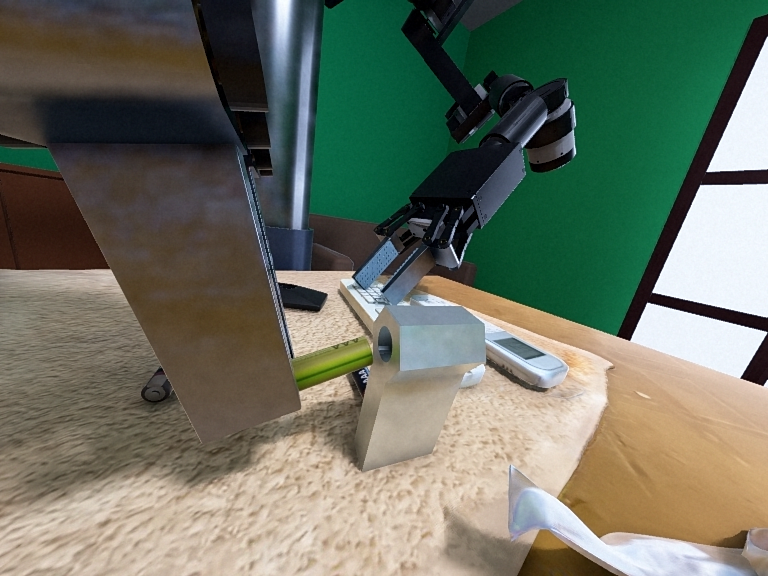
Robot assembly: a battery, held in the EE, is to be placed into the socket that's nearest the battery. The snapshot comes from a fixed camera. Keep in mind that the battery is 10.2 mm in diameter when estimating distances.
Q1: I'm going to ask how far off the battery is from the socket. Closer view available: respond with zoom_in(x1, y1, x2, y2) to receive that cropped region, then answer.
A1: zoom_in(260, 270, 420, 430)
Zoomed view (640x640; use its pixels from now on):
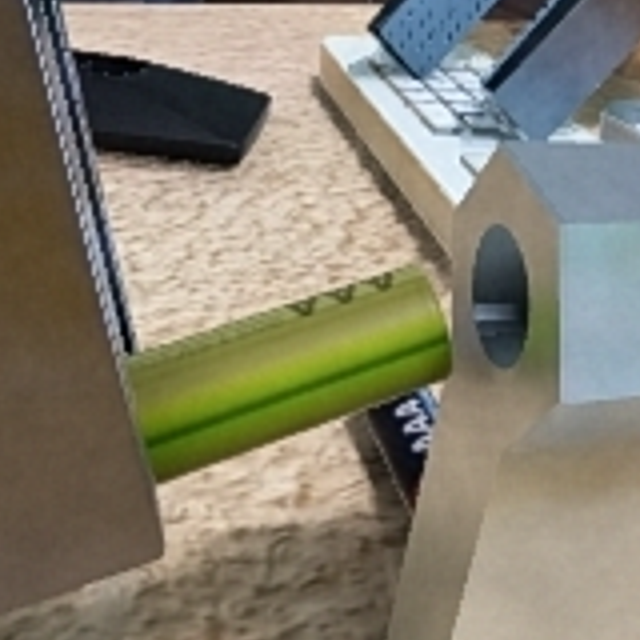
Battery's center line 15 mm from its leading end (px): (265, 377)
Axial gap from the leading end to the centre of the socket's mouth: 2.5 mm
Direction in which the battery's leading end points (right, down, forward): [0.91, -0.24, 0.33]
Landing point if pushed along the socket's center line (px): (462, 316)
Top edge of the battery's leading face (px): (418, 261)
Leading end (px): (435, 318)
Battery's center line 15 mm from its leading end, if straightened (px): (261, 330)
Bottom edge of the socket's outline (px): (503, 369)
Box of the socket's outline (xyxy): [472, 224, 529, 369]
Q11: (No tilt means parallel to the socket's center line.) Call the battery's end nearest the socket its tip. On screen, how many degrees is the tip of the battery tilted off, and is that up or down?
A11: 14.8°, up
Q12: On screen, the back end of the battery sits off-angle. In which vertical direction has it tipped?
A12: Down
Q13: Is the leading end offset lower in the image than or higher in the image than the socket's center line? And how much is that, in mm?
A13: 1.6 mm lower
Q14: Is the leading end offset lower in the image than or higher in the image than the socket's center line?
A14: Lower
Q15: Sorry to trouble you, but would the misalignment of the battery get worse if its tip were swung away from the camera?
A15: No
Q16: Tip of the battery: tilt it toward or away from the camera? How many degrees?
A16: Away, 7.7°
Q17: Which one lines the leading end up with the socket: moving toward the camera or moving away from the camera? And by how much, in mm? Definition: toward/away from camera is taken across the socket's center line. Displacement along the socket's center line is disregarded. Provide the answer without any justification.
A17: 8.3 mm toward
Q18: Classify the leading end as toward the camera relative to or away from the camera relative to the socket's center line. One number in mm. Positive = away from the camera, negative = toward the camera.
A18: 8.3
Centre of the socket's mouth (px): (499, 295)
